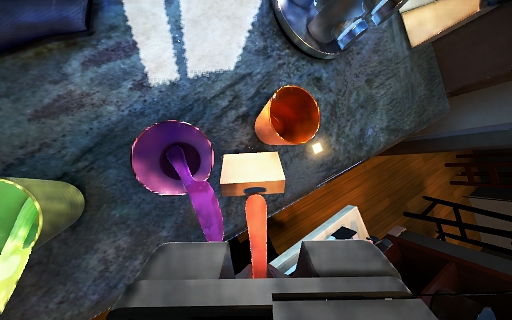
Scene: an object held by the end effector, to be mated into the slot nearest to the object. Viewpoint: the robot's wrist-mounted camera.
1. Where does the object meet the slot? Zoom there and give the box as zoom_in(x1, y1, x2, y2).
zoom_in(210, 170, 330, 290)
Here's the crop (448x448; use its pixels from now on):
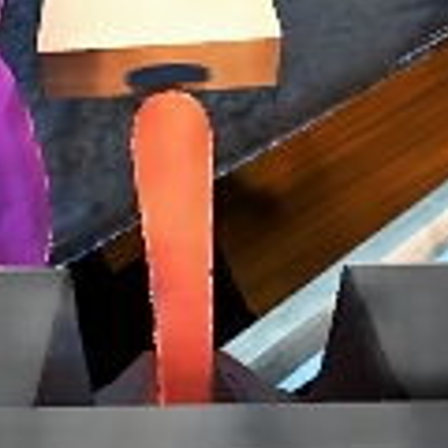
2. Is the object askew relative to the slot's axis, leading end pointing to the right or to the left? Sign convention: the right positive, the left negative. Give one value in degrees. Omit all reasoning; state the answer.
0
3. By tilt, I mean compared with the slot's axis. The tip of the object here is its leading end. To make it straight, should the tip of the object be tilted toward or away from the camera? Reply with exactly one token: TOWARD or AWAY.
AWAY
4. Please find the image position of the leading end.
(170, 95)
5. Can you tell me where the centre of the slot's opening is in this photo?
(167, 74)
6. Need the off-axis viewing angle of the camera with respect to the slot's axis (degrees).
46 degrees
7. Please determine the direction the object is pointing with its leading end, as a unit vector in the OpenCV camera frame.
[-0.06, -0.69, 0.72]
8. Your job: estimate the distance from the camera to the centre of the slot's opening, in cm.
20.7 cm
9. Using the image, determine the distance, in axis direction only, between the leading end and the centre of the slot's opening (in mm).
9.0 mm
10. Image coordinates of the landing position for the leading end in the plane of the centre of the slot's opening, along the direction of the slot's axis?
(168, 74)
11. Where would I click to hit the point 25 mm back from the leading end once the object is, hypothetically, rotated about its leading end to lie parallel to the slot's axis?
(176, 165)
